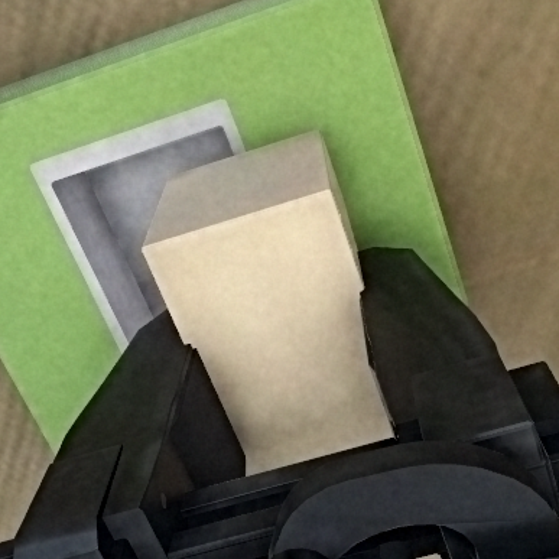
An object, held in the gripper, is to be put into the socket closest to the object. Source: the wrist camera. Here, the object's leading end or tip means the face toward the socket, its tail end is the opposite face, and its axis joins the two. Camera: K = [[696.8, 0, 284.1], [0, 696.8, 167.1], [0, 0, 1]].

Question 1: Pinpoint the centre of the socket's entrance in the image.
[201, 306]

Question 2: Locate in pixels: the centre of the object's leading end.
[296, 295]

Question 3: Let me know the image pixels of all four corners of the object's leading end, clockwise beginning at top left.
[167, 175], [319, 127], [410, 400], [276, 436]

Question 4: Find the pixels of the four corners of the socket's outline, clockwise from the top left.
[49, 182], [222, 124], [336, 416], [185, 458]

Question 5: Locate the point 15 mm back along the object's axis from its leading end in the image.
[297, 338]

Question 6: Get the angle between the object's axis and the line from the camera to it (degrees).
30

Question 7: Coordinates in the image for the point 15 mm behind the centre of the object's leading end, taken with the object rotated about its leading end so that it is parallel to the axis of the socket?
[296, 337]

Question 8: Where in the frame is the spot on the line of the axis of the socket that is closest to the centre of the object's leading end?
[201, 310]

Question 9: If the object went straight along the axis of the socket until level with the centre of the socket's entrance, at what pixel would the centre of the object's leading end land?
[296, 291]

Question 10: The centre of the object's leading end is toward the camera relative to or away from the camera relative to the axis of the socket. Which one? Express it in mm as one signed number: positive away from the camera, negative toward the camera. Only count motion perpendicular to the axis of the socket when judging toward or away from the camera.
-5.8

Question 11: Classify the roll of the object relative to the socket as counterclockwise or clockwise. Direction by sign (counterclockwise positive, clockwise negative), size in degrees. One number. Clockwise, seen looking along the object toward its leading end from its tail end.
-1

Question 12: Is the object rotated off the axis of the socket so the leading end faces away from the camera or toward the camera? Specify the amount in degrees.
0°

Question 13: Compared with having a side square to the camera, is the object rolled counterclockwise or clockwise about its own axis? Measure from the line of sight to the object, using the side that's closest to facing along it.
Counterclockwise

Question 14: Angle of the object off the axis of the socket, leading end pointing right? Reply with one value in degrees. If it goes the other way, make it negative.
-1

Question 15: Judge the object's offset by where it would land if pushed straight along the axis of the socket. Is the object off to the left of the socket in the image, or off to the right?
It's off to the right.

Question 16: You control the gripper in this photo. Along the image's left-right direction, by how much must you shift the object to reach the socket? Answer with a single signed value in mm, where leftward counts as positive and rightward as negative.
+18.5 mm
